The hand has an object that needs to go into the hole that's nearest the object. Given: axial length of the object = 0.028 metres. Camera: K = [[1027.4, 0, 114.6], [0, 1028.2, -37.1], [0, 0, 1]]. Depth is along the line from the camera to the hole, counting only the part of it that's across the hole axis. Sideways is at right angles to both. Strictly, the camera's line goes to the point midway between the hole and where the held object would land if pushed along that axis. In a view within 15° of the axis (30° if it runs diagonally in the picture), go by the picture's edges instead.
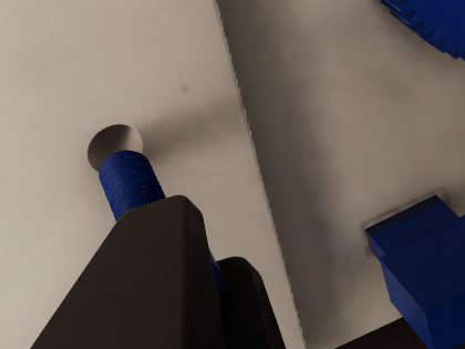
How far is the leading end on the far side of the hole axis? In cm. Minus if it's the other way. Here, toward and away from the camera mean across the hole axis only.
+0.05

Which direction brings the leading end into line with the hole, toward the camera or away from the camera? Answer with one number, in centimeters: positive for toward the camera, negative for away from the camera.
+0.05

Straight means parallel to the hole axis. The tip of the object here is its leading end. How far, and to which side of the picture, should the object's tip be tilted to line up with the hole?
3.3° to the left

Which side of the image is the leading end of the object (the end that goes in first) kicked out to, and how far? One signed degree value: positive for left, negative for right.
-3.3°

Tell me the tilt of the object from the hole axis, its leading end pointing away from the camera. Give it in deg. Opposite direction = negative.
-2.1

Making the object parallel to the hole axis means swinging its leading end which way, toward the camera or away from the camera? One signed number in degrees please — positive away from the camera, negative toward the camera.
+2.1

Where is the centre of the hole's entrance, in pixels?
(115, 150)

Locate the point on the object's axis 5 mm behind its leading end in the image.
(132, 189)

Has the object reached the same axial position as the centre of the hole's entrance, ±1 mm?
No

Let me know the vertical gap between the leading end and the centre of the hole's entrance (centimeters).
0.51

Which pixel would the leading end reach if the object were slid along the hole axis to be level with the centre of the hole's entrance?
(114, 153)
